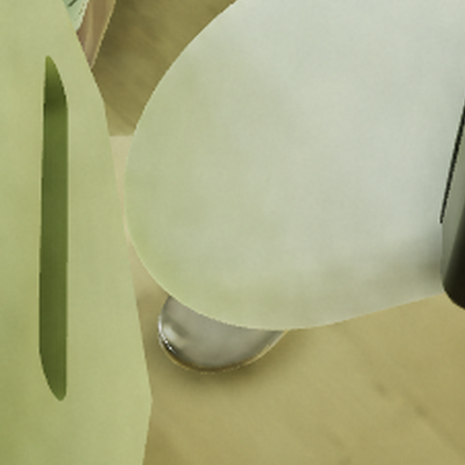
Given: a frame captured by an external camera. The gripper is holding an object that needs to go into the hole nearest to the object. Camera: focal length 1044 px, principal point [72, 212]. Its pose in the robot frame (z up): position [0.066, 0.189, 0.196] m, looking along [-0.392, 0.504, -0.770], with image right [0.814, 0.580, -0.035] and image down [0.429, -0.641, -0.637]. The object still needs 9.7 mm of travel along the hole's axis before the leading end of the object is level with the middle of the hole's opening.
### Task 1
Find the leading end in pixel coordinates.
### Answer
[131, 194]
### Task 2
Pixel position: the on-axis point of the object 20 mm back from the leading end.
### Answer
[275, 137]
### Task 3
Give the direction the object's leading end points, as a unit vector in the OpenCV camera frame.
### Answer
[-0.79, 0.31, 0.53]
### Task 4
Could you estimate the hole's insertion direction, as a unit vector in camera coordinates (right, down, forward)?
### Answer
[-0.95, 0.19, 0.23]
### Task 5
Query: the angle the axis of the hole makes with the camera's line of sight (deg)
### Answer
76°
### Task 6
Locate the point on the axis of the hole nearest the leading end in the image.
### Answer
[129, 194]
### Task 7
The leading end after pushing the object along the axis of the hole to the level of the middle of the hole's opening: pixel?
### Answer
[56, 209]
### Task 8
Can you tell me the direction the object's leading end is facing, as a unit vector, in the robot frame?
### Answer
[-0.71, -0.39, -0.58]
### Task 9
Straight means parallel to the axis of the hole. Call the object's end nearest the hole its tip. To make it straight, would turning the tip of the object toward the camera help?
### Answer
Yes
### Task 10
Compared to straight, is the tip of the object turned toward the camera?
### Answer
No
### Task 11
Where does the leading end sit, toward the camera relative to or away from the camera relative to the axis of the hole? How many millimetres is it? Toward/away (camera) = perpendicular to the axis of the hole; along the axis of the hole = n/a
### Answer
Away, 0.8 mm
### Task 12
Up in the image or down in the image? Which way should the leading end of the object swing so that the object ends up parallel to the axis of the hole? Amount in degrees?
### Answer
Up, 9°
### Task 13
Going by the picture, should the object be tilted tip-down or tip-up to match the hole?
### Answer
tip-up
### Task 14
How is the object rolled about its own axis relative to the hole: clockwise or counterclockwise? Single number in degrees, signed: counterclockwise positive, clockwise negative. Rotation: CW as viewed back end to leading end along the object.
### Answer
-1
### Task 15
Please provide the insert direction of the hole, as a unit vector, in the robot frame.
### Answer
[-0.79, -0.56, -0.26]
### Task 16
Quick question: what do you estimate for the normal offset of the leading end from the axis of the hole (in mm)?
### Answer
0.8 mm
